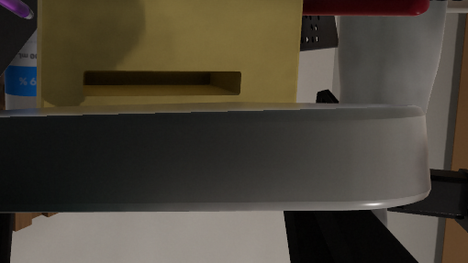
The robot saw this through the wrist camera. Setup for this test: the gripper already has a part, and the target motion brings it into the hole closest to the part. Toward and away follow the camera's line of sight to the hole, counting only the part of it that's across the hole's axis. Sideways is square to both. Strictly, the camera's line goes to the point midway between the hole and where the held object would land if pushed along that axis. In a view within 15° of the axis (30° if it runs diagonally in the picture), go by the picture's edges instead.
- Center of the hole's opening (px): (165, 83)
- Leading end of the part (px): (147, 116)
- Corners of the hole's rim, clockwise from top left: (83, 70), (241, 71), (240, 95), (82, 96)
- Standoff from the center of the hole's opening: 11.4 mm
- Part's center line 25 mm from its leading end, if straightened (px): (164, 130)
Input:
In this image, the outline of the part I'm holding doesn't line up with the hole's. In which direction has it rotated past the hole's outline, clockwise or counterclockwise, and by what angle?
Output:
Counterclockwise, 3°.
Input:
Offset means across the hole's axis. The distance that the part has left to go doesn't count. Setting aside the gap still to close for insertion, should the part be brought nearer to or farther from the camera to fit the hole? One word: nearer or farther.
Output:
farther
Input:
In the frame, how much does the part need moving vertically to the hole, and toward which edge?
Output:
17.3 mm, toward the top edge
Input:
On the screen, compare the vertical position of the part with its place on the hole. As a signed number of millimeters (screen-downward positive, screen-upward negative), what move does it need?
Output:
-17.3 mm
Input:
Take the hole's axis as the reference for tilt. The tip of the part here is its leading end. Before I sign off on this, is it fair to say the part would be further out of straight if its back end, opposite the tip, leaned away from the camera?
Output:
No
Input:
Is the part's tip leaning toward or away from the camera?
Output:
It's leaning away from the camera.
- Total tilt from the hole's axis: 20 degrees
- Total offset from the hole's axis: 17.7 mm
